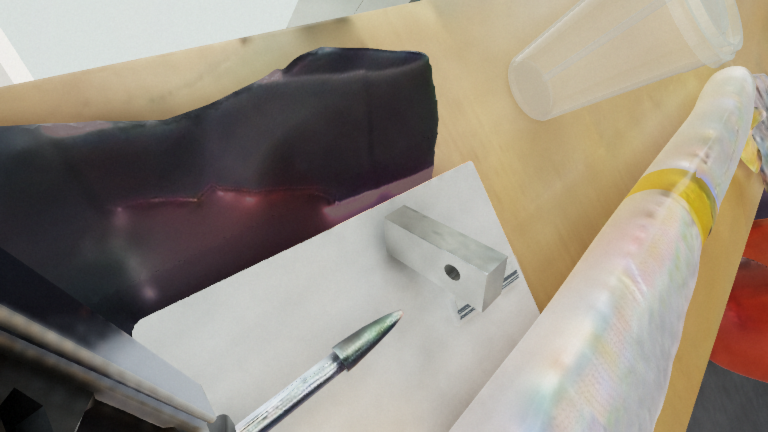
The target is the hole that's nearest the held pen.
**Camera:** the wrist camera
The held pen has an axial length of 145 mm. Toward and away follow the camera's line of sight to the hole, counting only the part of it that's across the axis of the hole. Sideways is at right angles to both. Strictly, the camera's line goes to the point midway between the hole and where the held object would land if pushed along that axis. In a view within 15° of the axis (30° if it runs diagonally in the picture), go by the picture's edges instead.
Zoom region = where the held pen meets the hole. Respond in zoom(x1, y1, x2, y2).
zoom(290, 220, 480, 410)
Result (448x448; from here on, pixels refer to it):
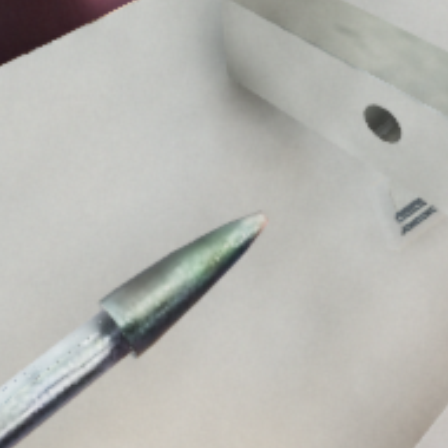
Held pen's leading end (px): [264, 216]
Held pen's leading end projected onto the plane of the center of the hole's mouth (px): [377, 121]
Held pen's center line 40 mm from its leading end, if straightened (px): [63, 383]
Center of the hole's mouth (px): [382, 123]
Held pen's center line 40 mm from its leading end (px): [56, 381]
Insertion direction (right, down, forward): [0.72, -0.43, 0.54]
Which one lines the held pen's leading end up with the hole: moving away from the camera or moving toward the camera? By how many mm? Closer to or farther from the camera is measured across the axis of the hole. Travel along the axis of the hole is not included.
Toward, 0.7 mm
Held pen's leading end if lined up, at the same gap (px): [269, 219]
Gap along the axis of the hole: 29.9 mm
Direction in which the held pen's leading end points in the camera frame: [0.77, -0.48, 0.42]
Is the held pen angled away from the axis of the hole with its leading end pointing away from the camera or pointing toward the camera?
Toward
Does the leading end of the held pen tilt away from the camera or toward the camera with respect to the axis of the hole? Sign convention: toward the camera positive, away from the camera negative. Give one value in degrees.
8
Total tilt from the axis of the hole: 8°
